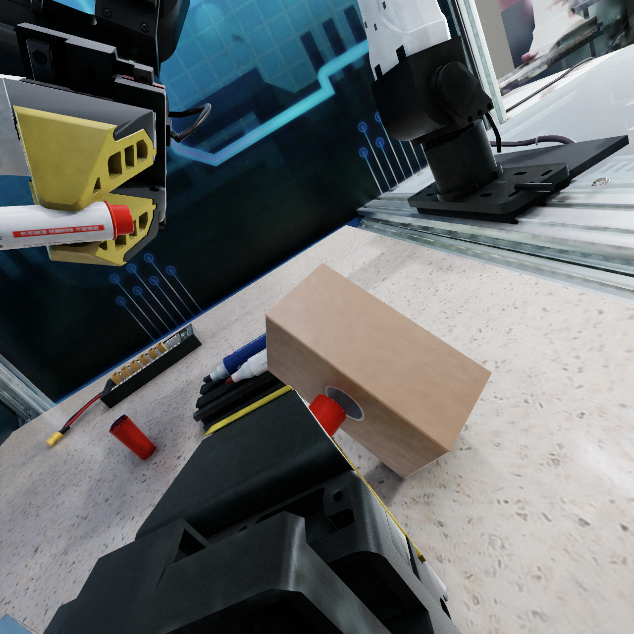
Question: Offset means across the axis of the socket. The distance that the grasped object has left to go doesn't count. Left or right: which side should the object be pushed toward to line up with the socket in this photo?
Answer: right
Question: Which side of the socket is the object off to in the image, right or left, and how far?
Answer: Left, 3 mm
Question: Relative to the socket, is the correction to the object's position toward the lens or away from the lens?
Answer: Toward the lens
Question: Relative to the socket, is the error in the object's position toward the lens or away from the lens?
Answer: Away from the lens
